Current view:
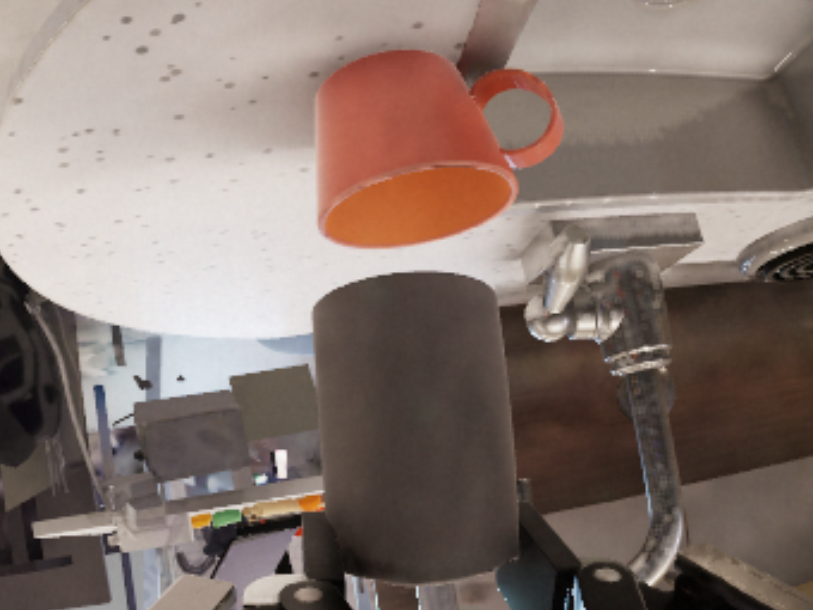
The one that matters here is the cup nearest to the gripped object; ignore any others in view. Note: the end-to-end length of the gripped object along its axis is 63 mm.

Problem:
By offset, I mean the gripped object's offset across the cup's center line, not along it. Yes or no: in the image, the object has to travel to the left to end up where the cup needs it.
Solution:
No

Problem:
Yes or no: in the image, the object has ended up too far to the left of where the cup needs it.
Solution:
Yes

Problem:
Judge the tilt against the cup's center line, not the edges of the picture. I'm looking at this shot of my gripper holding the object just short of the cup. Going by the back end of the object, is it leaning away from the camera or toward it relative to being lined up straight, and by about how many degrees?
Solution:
Toward the camera, 5°

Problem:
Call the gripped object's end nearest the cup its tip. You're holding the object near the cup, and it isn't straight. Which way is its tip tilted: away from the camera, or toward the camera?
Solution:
away

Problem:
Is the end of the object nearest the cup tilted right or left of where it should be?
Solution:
right

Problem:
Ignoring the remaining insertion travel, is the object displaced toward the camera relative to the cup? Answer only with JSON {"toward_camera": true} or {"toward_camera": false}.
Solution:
{"toward_camera": true}

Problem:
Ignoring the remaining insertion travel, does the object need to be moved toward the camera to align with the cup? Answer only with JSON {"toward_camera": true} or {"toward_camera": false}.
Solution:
{"toward_camera": false}
